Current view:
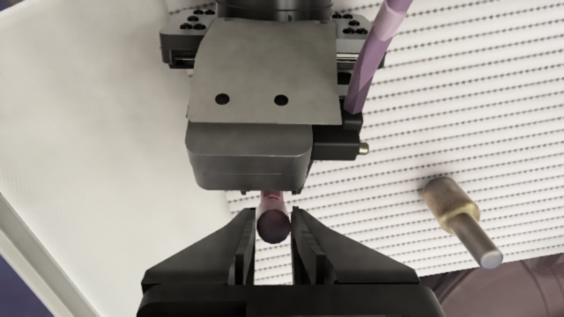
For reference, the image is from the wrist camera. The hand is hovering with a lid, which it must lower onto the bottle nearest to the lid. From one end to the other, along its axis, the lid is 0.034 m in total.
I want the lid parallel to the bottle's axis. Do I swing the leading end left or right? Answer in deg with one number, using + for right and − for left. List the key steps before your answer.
Leading end at (271, 214)
30 mm back along its center line: (273, 225)
If it were straight, that would be at (272, 253)
The difference has a component of 1.5 px right
At about 2.36 px/mm, that's 1.5 / 2.36 = 0.6 mm
Its back end leans asin(0.6 / 30) = 1° that way, so its leading end points left
Answer: 1

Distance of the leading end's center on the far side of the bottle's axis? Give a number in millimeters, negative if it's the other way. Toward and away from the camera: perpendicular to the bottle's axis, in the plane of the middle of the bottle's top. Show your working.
Leading end at (271, 214), bottle at (272, 204)
Gap along the axis ≈ 14.4 mm
Pushed straight on, it lands at (271, 199)
Its miss has a component of 4.8 px toward the camera
Scale that way ≈ 1.62 px/mm
Offset = 4.8 / 1.62 = 3.0 mm
Answer: -3.0

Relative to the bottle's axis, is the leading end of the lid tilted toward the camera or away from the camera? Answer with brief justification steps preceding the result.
Leading end at (271, 214)
30 mm back along its center line: (273, 225)
If it were straight, that would be at (272, 253)
The difference has a component of 23.8 px toward the camera
At about 1.93 px/mm, that's 23.8 / 1.93 = 12.3 mm
Its back end leans asin(12.3 / 30) = 24° that way, so its leading end points away from the camera
Answer: away

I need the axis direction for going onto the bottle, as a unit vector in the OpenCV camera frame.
[-0.04, -0.43, 0.90]

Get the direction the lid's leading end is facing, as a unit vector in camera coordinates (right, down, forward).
[-0.05, -0.01, 1.00]
